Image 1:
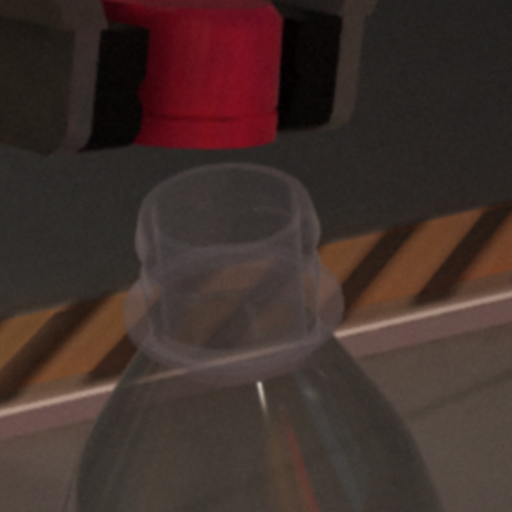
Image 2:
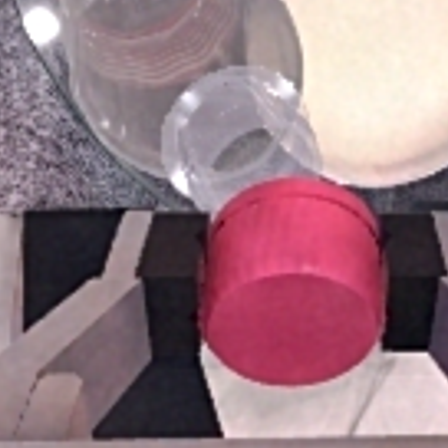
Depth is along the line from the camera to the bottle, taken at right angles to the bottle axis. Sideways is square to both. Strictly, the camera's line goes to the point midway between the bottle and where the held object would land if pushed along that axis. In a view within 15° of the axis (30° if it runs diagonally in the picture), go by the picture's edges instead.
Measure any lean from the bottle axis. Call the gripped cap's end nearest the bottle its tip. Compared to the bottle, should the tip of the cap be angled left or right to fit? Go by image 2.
Left.
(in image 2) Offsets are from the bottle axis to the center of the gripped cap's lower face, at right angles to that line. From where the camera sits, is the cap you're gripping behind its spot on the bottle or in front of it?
Behind
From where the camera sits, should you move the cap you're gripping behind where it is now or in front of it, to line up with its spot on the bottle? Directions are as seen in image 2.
In front
